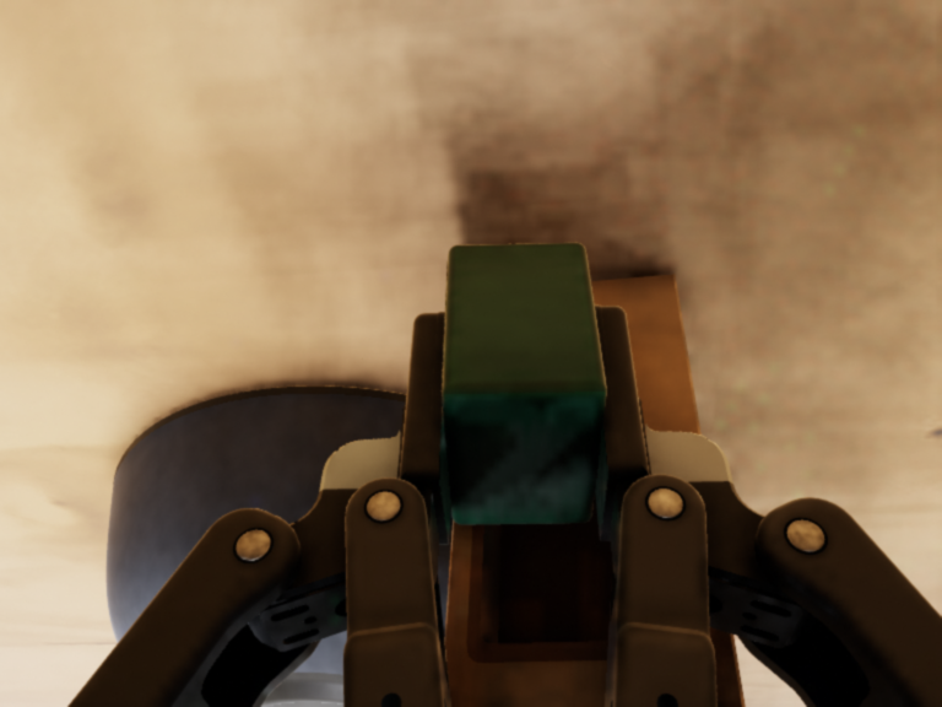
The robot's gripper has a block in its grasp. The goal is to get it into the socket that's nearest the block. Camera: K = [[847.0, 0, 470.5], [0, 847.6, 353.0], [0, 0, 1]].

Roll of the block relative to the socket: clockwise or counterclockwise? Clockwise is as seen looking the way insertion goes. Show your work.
Across its leading end, its midline runs from (454, 446) to (583, 444)
Matched to the socket, that would run from (454, 443) to (583, 446)
So it's rolled about 3° counterclockwise
So: counterclockwise

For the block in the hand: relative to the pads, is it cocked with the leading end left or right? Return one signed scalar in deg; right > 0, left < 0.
-1

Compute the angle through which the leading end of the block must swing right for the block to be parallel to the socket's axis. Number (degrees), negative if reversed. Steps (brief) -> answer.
Leading end at (518, 445)
30 mm back along its center line: (520, 334)
If it were straight, that would be at (497, 344)
The difference has a component of 24.7 px right
At about 5.77 px/mm, that's 24.7 / 5.77 = 4.3 mm
Its tail end leans asin(4.3 / 30) = 8° that way, so its leading end points left
So: 8

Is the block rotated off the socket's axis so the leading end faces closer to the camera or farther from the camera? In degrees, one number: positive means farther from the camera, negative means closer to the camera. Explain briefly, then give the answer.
If it were straight, the block would be seen about 36° from end-on
It's seen about 40° from end-on
Its tail end leans 40 - 36 = 4° farther from the camera, so its leading end points closer to the camera
So: -4

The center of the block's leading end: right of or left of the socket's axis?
left

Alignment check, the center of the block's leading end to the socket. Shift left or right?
right

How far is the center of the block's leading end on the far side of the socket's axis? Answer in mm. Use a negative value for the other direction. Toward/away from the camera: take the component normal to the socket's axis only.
18.6

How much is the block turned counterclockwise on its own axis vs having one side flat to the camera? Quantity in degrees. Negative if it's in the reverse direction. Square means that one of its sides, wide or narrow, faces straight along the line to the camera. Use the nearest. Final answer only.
2

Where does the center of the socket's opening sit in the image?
(555, 537)

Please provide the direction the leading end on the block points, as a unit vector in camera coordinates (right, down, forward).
[0.03, 0.72, 0.70]

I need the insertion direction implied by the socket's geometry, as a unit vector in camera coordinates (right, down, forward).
[0.17, 0.66, 0.73]

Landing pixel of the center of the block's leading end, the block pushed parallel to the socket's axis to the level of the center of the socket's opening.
(522, 460)
